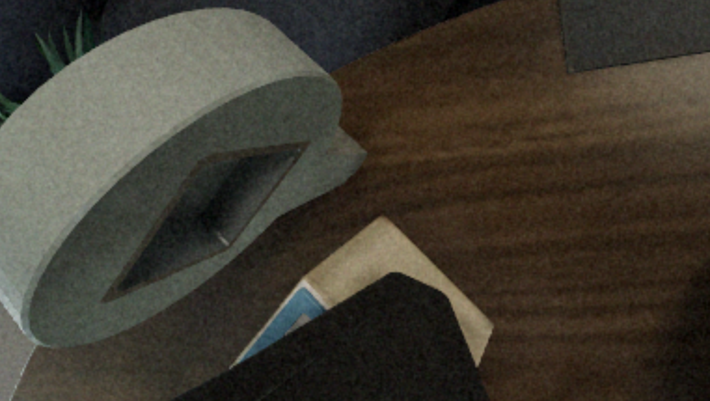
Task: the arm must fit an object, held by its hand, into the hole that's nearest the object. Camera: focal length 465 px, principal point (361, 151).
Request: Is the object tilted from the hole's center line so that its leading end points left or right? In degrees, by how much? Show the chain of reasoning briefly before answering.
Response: Leading end at (306, 289)
10 mm back along its center line: (344, 330)
If it were straight, that would be at (344, 330)
The difference has a component of 0.3 px right
At about 5.75 px/mm, that's 0.3 / 5.75 = 0.1 mm
Its back end leans asin(0.1 / 10) = 1° that way, so its leading end points left
Answer: 1 degree left
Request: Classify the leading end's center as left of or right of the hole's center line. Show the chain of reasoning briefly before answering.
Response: Leading end at (306, 289), hole at (218, 213)
Gap along the axis ≈ 22.0 mm
Pushed straight in, it lands at (230, 207)
Its miss has a component of 12.1 px right
Scale that way ≈ 5.38 px/mm
Offset = 12.1 / 5.38 = 2.2 mm
Answer: Right
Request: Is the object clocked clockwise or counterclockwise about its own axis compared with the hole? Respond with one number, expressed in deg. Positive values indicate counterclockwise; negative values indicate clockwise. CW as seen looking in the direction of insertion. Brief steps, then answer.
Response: Across its leading end, its midline runs from (252, 336) to (346, 255)
Matched to the hole, that would run from (260, 325) to (339, 263)
So it's rolled about 10° counterclockwise
Answer: +10
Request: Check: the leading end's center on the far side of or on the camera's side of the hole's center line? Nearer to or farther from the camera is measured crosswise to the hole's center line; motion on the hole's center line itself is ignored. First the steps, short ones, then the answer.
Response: Leading end at (306, 289), hole at (218, 213)
Gap along the axis ≈ 22.0 mm
Pushed straight in, it lands at (230, 207)
Its miss has a component of 3.4 px away from the camera
Scale that way ≈ 1.74 px/mm
Offset = 3.4 / 1.74 = 2.0 mm
Answer: Far side
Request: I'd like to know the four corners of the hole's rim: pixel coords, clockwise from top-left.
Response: (199, 164), (302, 148), (230, 244), (113, 294)
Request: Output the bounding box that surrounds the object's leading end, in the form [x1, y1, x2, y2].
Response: [217, 211, 383, 380]
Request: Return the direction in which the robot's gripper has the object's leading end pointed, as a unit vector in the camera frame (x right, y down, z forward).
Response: [-0.71, -0.67, 0.21]
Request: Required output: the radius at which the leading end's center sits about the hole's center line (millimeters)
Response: 3.0
